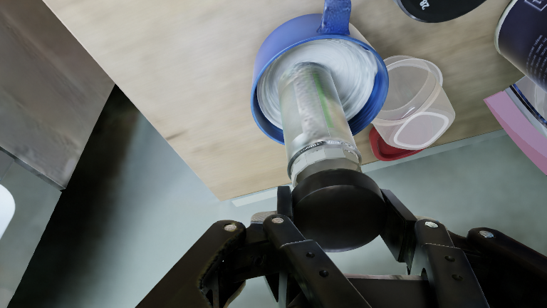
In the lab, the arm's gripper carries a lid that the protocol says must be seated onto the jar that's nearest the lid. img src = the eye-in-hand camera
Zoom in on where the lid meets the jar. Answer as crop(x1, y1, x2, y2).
crop(260, 110, 420, 270)
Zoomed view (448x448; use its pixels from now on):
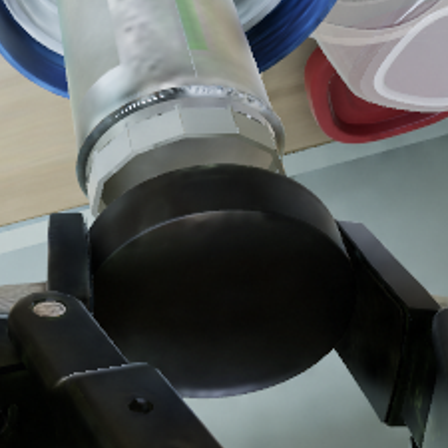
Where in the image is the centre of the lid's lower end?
[207, 265]
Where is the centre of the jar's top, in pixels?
[188, 196]
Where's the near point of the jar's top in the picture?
[172, 136]
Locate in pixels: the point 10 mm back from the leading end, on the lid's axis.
[216, 305]
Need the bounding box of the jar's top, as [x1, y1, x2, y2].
[91, 132, 285, 250]
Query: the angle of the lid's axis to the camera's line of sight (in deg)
46°
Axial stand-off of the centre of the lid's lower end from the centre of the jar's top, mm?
25 mm
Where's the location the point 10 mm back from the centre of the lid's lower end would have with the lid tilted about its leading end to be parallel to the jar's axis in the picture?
[219, 312]
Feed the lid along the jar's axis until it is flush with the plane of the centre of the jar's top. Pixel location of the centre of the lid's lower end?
[181, 163]
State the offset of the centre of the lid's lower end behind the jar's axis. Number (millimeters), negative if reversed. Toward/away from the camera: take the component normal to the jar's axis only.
-12
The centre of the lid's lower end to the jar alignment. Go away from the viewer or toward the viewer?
away
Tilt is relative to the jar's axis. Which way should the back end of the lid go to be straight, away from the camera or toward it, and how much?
Away from the camera, 14 degrees.
